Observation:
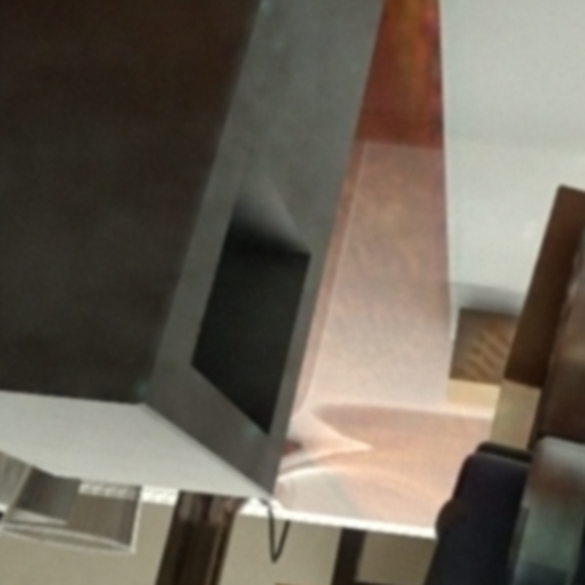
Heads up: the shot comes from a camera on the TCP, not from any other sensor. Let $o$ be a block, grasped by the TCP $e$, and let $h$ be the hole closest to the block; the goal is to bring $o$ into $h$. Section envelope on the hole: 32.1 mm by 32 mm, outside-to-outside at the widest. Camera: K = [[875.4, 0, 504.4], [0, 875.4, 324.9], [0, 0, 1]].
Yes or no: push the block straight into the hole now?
No. Tilt the block's back end 10° toward the top of the picture and 3° to the near side, pivoting on its leading end. Roll it 4° counterclockwise, as seen from its back end. Shift the block 1.7 mm to the near side. Then push it straight in.
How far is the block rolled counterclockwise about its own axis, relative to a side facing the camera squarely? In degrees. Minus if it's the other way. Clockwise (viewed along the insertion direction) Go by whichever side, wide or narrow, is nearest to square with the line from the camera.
-26
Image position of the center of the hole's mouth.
(260, 299)
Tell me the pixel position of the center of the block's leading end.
(520, 324)
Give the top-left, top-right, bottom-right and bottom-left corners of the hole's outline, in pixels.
(250, 143), (311, 253), (268, 436), (189, 364)
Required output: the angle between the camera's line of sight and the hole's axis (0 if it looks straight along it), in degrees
69°
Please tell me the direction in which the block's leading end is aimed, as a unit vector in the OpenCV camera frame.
[-0.96, -0.27, 0.04]
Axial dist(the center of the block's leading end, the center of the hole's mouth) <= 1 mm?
No
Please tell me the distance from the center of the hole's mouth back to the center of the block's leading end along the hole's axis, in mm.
37.9 mm
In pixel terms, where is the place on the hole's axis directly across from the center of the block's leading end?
(519, 323)
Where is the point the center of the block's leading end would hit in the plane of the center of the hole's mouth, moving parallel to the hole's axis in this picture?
(264, 301)
